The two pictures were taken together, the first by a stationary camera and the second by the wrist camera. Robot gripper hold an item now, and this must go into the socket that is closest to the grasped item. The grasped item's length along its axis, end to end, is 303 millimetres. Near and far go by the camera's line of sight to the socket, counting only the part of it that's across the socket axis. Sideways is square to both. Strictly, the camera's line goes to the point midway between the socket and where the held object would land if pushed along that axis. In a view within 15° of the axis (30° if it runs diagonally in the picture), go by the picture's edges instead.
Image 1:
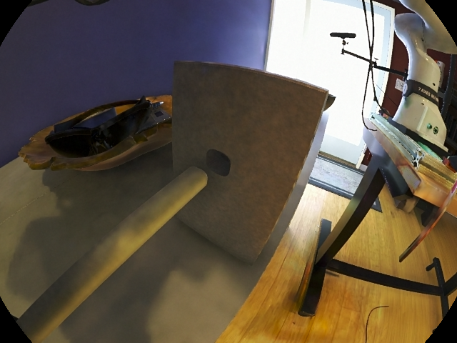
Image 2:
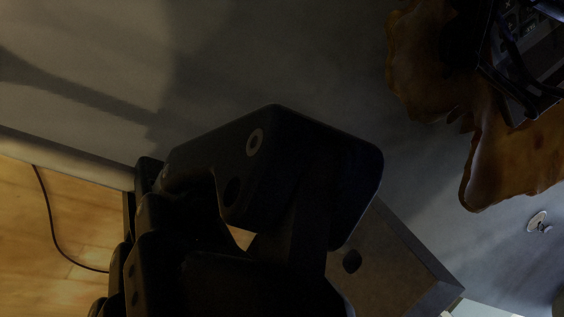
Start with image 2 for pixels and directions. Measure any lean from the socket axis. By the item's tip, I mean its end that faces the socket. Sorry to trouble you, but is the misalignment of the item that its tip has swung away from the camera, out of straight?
No
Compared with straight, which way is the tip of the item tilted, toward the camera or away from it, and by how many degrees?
Toward the camera, 5°
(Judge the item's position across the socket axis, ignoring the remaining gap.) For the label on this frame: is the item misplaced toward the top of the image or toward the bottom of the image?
Top
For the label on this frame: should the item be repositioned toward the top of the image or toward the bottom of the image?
Bottom
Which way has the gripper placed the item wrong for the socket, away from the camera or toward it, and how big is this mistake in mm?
Away from the camera, 2.7 mm.
